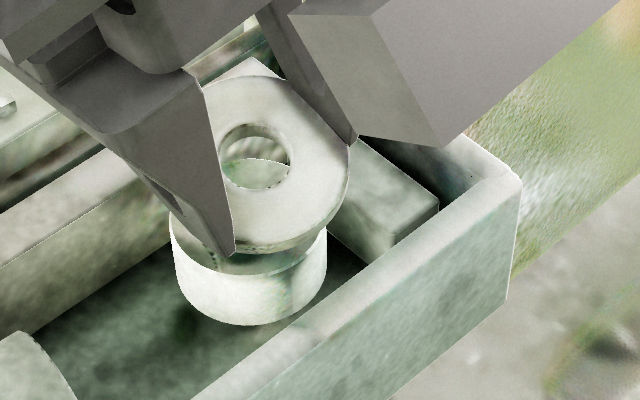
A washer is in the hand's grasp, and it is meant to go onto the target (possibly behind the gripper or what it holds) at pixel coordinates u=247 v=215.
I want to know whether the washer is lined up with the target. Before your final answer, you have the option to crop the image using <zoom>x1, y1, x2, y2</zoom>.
<zoom>110, 40, 390, 320</zoom>
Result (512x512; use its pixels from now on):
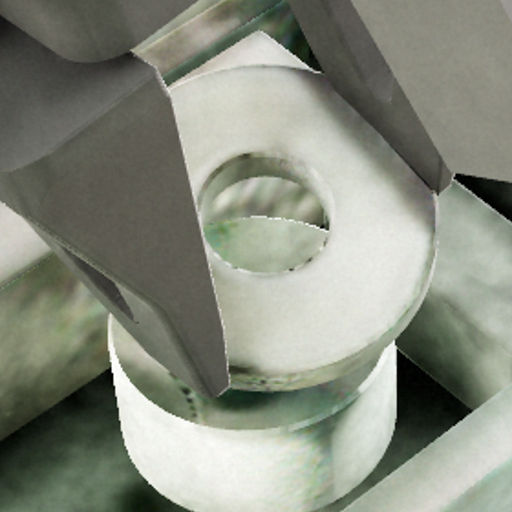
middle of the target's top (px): [250, 320]
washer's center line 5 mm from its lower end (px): [266, 218]
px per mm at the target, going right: 7.2
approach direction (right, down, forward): [0.02, 0.66, 0.75]
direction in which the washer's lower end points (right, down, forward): [-0.05, 0.43, 0.90]
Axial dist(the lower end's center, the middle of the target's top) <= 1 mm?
no
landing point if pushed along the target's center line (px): [272, 315]
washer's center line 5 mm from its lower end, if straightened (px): [264, 210]
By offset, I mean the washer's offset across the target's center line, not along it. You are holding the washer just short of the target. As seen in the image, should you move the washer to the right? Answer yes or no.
No
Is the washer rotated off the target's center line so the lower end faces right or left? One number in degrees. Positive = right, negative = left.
-2.3
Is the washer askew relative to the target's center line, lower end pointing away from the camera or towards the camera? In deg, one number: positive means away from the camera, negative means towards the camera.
16.3
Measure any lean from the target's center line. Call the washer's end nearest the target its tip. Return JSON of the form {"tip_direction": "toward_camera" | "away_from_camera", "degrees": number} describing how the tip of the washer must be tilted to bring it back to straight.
{"tip_direction": "toward_camera", "degrees": 16.3}
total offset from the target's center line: 3 mm
